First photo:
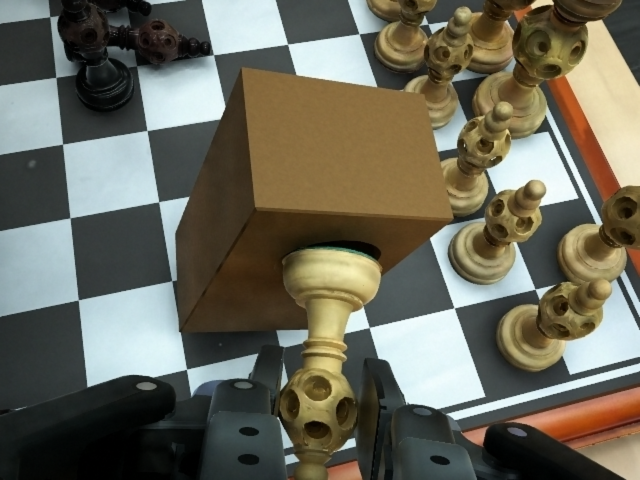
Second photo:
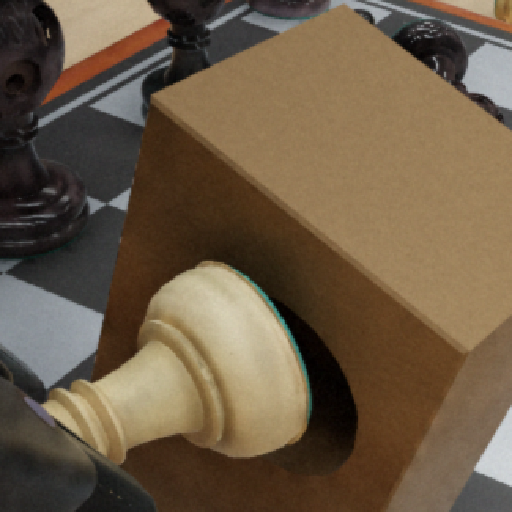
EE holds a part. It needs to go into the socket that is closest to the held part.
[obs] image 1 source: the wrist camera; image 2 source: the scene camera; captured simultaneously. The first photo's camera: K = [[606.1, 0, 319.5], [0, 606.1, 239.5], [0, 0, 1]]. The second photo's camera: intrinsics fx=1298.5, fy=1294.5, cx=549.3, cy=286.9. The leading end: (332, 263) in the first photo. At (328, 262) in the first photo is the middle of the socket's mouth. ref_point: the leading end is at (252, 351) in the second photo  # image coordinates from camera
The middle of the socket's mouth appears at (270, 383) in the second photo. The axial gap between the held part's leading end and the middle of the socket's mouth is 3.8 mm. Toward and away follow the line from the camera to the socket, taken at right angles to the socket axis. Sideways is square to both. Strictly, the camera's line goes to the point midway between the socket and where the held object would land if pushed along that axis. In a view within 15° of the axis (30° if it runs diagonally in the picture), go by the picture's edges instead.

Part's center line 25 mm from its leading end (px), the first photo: (325, 347)
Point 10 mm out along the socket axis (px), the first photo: (332, 293)
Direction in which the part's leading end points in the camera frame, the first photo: [0.09, -0.92, 0.38]
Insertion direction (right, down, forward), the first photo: [-0.13, -0.91, 0.39]
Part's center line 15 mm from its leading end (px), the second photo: (162, 396)
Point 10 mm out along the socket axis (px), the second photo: (224, 418)
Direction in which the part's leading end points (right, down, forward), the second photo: [0.69, -0.38, 0.61]
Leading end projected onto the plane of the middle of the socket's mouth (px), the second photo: (270, 338)
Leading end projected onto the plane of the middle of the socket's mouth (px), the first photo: (330, 251)

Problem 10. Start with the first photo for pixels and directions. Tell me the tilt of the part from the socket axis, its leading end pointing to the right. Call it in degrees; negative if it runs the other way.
13

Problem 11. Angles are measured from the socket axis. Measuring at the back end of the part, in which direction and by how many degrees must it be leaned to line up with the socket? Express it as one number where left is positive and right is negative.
-13°

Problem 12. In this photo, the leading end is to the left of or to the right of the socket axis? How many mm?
1.3 mm right

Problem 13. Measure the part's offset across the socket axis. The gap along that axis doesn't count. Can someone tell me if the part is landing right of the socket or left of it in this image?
It's landing right of it.

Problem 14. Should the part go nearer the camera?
No
